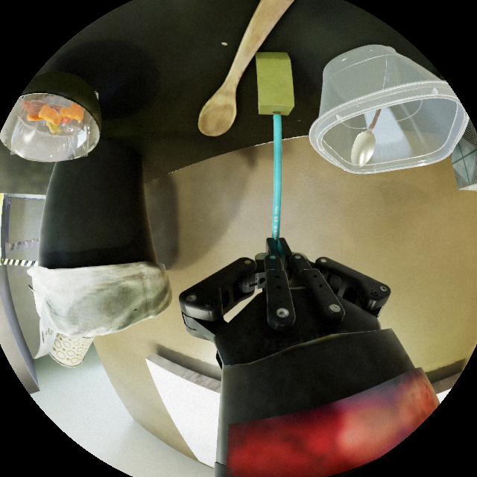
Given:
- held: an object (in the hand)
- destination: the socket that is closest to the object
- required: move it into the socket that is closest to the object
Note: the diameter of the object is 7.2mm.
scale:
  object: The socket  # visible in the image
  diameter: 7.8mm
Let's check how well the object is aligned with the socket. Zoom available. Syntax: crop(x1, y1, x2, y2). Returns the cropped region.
crop(220, 50, 320, 150)
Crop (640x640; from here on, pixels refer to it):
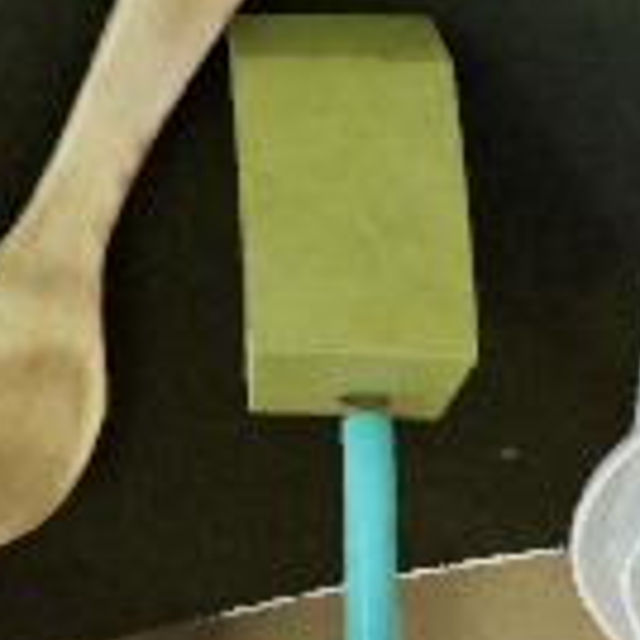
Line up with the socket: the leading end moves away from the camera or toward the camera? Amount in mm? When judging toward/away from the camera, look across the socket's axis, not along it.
Can't tell exactly from this view: probably between 7 mm toward and 5 mm away. I'd look again from closer, or from another side.
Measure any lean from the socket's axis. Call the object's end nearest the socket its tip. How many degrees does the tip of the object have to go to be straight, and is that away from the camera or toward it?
9°, toward the camera
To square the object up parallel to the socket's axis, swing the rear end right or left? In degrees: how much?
0 deg
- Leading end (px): [367, 418]
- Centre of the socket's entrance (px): [365, 399]
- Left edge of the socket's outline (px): [338, 399]
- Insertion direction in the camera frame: [-0.02, -0.92, -0.39]
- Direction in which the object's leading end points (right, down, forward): [0.01, -0.97, -0.25]
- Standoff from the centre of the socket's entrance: 4 mm
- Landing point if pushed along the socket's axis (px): [366, 395]
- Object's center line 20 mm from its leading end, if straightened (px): [370, 544]
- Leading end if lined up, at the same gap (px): [366, 422]
